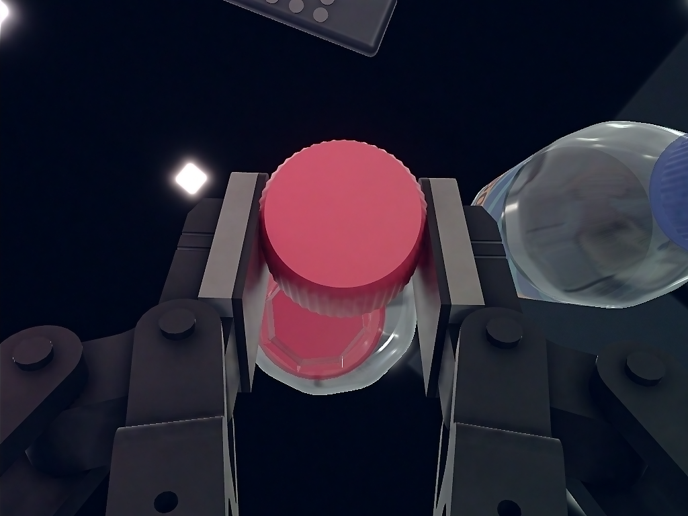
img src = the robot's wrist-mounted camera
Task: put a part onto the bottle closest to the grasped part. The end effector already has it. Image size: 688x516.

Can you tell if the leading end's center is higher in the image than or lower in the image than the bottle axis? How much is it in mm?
Higher, 15 mm

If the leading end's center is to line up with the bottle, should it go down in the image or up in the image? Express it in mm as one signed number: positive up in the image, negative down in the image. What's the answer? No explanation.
-15

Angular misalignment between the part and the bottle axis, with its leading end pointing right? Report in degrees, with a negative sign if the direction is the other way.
-1

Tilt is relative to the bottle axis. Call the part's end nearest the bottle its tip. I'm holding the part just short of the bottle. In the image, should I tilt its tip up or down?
Up

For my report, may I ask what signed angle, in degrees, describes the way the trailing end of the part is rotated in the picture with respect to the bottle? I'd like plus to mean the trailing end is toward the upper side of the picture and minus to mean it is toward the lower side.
+16°

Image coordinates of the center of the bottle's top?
x=315, y=316

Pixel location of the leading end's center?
x=342, y=241

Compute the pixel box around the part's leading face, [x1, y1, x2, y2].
[263, 169, 420, 317]

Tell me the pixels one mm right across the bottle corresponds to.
4.7

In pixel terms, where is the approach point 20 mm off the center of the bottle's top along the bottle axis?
x=310, y=322

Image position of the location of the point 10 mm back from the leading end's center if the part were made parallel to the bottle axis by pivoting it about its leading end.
x=341, y=238

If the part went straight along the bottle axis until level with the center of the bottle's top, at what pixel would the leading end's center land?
x=342, y=244
